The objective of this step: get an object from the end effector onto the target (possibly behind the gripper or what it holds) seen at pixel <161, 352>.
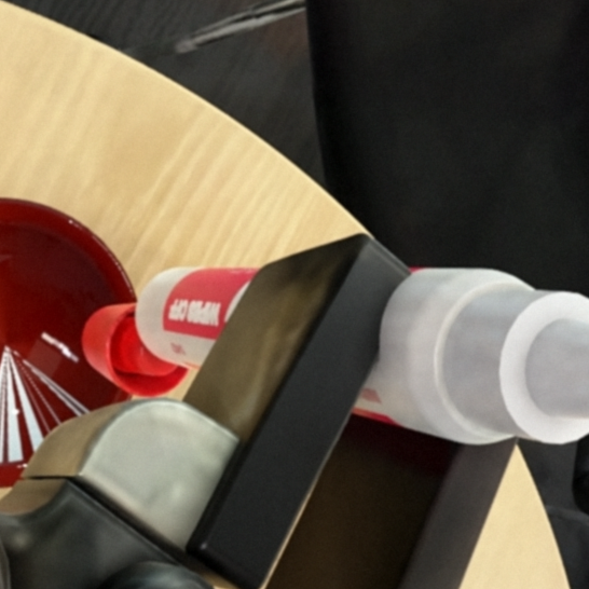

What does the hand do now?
Tilt the object's back end 4° to the far side, pivoting on its leading end. Move the object 7 mm toward the bottom of the picture and 2 mm to the near side. Then slide it straight on.
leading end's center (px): [179, 315]
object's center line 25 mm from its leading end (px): [228, 321]
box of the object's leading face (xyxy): [133, 267, 223, 362]
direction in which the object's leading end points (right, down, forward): [-0.33, -0.05, 0.94]
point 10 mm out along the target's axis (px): [182, 356]
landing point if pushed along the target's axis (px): [177, 315]
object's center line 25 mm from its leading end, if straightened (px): [239, 321]
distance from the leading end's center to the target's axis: 8 mm
